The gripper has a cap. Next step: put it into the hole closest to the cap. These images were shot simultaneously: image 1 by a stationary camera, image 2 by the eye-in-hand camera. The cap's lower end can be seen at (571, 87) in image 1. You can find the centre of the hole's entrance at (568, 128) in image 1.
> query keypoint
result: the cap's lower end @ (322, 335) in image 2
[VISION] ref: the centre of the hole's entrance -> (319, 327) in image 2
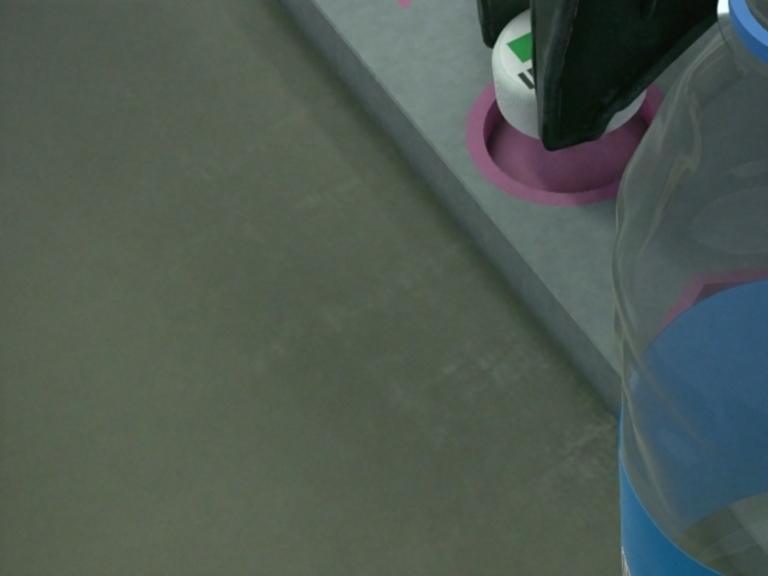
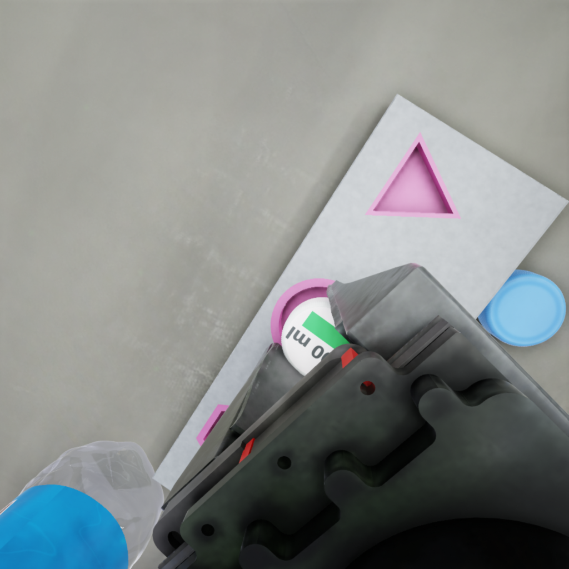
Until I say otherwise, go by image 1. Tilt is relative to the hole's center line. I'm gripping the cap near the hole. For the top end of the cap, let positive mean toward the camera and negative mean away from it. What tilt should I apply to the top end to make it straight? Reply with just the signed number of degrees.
1.5
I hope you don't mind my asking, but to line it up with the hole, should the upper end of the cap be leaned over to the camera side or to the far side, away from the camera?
Camera side
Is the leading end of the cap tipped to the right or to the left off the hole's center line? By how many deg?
3.4° right
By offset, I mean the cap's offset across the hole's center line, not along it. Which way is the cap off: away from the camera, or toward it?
away
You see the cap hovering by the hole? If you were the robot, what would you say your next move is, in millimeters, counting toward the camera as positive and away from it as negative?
+2 mm
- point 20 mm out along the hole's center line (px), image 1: (564, 64)
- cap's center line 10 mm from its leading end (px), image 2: (321, 341)
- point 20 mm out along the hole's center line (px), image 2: (316, 341)
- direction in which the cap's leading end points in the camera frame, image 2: [0.15, -0.10, 0.98]
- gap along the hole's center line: 11 mm
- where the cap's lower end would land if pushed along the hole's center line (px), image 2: (324, 328)
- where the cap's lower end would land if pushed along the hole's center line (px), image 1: (573, 122)
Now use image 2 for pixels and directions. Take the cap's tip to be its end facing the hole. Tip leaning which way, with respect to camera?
Away from the camera.
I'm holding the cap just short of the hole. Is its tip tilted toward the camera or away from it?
Away from the camera.
